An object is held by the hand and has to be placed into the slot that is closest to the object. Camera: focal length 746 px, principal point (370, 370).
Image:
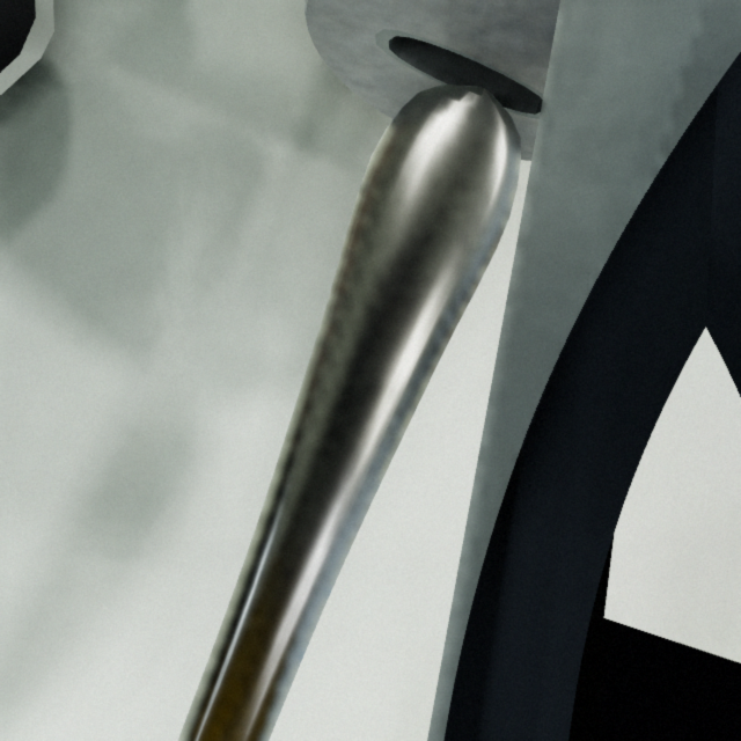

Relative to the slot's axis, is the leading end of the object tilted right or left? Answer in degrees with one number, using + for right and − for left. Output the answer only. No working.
1
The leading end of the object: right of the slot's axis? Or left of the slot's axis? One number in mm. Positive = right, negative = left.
1.7
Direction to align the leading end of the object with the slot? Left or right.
Left
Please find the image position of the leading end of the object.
(478, 93)
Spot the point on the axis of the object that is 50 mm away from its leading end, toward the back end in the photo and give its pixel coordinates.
(319, 511)
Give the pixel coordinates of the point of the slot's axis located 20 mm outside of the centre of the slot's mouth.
(409, 241)
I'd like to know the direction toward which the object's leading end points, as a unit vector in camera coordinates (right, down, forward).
[0.36, -0.93, 0.03]
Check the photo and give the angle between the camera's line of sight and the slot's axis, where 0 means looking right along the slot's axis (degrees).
62 deg
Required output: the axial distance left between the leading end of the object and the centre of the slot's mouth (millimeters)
1.3 mm
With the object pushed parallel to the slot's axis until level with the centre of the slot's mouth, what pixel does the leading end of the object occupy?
(481, 82)
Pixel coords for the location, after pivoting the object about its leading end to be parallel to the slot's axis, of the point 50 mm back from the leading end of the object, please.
(328, 519)
